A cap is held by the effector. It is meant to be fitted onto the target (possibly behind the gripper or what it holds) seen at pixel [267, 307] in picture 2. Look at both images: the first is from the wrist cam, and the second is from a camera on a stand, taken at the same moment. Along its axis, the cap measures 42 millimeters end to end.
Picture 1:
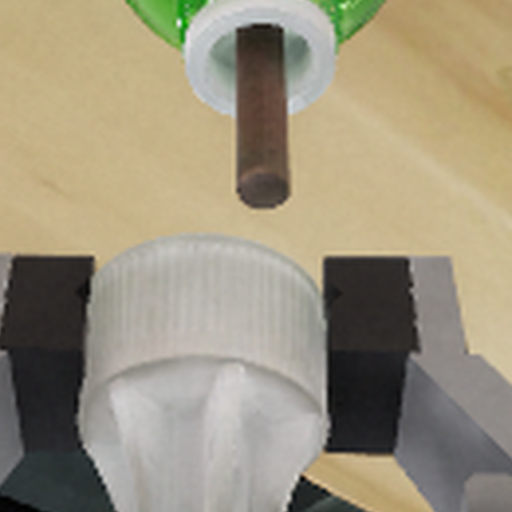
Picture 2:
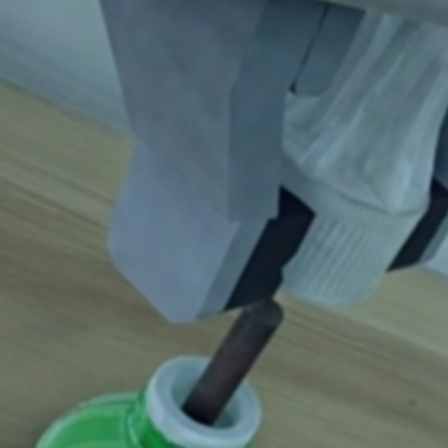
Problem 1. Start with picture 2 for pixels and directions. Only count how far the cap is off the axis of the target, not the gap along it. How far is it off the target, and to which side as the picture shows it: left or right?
2 mm to the left
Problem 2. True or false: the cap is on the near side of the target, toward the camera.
True
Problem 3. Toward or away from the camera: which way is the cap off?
Toward the camera
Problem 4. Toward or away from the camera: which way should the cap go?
Away from the camera
